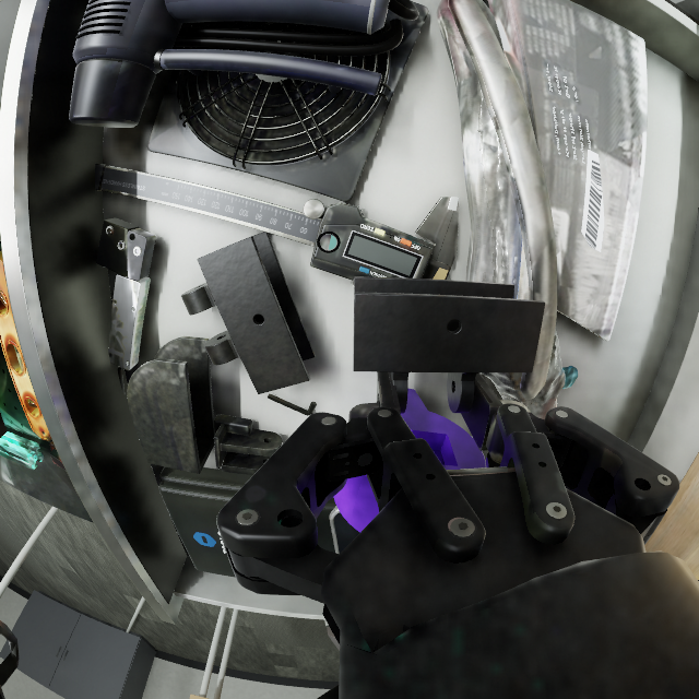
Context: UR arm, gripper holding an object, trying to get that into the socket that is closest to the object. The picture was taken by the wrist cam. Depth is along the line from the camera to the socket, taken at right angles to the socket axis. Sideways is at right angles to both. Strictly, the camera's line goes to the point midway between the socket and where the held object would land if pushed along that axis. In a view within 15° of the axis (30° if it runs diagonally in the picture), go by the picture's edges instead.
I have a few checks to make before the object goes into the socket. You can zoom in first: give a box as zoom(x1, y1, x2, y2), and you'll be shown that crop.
zoom(270, 170, 580, 480)
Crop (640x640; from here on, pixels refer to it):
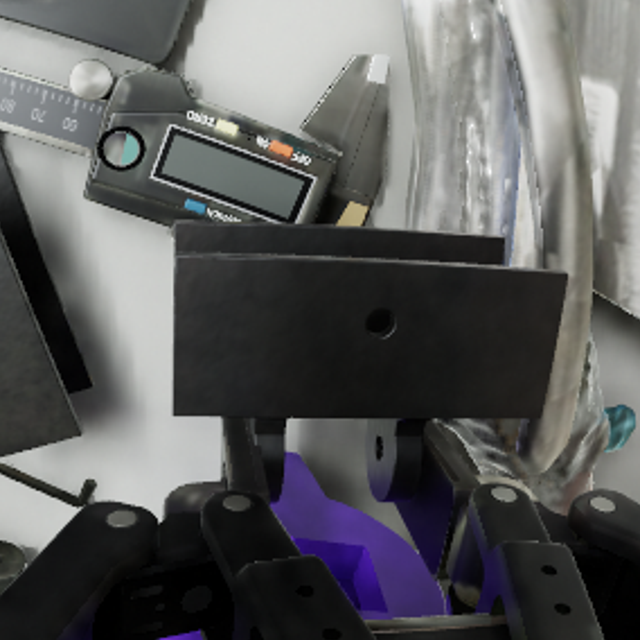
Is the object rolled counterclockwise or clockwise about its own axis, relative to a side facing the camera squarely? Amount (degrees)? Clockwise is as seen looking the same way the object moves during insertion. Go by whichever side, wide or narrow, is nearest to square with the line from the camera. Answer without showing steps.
14° counterclockwise
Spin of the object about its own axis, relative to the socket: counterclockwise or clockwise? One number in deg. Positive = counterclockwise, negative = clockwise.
0
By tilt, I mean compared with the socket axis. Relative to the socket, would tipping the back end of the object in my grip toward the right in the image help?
Yes
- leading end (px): x=323, y=495
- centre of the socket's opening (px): x=305, y=569
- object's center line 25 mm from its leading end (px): x=335, y=394
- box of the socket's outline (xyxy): [226, 527, 389, 612]
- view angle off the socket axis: 54°
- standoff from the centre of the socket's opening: 21.2 mm
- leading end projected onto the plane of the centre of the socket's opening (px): x=297, y=567
